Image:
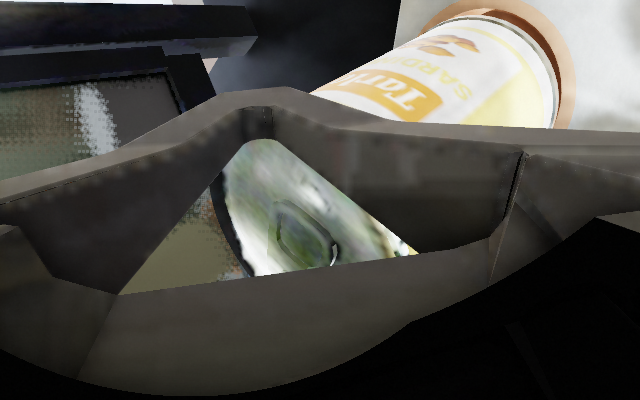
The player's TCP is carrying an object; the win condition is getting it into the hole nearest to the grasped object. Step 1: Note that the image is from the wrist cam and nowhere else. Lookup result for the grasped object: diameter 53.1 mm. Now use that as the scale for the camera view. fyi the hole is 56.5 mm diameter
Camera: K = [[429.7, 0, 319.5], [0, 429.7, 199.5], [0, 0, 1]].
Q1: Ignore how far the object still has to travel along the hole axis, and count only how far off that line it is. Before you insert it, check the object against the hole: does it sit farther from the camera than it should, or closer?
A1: Closer

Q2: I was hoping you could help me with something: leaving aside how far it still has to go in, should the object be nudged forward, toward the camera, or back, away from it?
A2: back

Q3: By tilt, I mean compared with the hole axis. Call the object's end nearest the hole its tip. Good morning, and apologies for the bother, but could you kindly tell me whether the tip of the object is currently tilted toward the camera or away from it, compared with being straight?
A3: Away

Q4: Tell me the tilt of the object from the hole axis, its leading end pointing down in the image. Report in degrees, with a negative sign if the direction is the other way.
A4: -11

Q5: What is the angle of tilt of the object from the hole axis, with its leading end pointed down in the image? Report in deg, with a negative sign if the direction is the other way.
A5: -11
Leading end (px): (470, 100)
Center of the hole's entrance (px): (475, 95)
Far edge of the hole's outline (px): (412, 115)
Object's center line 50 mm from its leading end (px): (390, 166)
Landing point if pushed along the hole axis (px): (486, 95)
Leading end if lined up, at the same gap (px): (458, 101)
